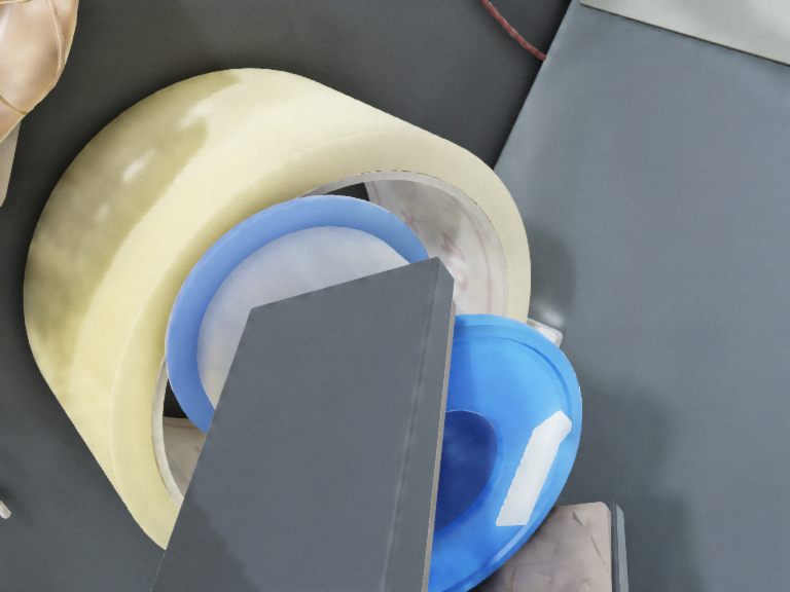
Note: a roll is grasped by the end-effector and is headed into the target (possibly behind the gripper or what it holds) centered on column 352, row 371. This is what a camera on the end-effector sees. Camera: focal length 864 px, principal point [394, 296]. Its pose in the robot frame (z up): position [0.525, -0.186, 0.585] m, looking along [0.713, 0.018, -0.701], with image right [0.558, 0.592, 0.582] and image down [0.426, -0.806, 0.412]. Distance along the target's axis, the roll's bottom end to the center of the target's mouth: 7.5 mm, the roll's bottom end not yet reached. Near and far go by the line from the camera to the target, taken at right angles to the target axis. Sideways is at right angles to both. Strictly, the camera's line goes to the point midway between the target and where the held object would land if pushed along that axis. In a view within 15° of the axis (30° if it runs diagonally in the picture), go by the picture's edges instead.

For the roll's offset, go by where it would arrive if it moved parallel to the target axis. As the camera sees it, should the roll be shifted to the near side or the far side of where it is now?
the far side
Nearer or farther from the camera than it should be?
nearer
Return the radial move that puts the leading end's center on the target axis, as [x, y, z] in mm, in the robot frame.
[23.2, -3.1, 0.0]
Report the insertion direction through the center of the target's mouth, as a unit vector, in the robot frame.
[0.00, 0.00, -1.00]
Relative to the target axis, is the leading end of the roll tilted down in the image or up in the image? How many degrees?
6.2 degrees up
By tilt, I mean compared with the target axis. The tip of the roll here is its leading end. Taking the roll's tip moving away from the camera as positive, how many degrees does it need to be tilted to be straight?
-5.2°
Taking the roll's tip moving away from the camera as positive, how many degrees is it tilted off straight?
5.2°
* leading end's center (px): [307, 328]
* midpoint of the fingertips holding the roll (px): [458, 429]
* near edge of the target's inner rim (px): [226, 262]
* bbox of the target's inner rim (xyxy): [160, 182, 502, 539]
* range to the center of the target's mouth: 17.2 cm
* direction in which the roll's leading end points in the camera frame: [-0.46, -0.44, 0.77]
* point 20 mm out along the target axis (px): [412, 423]
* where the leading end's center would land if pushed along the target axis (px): [285, 310]
